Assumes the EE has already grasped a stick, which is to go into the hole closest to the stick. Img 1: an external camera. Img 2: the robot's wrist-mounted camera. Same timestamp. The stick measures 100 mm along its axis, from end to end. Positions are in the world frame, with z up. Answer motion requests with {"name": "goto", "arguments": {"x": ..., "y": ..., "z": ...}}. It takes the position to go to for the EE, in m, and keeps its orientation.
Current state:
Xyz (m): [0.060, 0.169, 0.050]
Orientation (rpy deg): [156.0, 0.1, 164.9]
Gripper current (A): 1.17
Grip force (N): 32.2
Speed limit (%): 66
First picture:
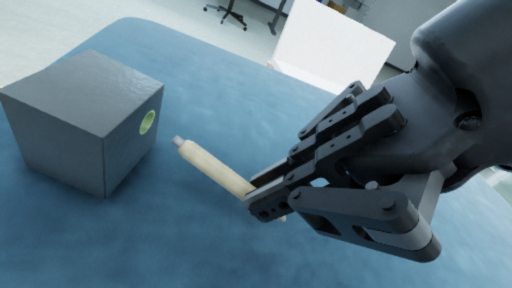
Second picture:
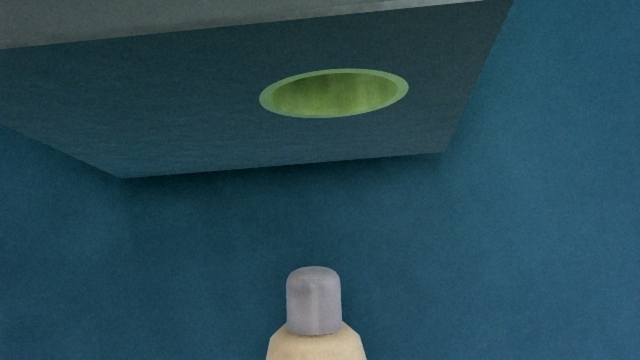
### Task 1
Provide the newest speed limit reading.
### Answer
66%
